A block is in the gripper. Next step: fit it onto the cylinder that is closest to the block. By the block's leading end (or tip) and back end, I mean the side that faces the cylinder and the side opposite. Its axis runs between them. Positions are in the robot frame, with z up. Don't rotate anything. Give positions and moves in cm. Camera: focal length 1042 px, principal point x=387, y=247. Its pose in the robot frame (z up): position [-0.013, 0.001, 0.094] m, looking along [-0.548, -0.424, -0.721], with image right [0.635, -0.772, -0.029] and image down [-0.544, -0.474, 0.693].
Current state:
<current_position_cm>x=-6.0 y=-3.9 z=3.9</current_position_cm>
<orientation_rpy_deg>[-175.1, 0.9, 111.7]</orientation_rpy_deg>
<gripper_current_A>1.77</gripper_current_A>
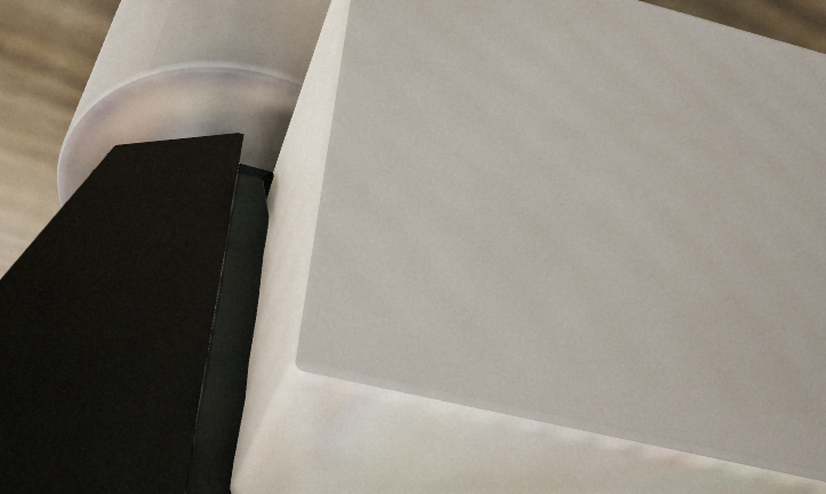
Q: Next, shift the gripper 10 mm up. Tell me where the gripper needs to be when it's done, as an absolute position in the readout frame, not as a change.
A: x=-6.0 y=-3.9 z=4.9
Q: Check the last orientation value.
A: [-175.1, 0.9, 111.7]
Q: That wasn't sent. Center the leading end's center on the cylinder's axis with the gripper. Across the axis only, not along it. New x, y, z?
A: x=-6.9 y=-2.5 z=3.9
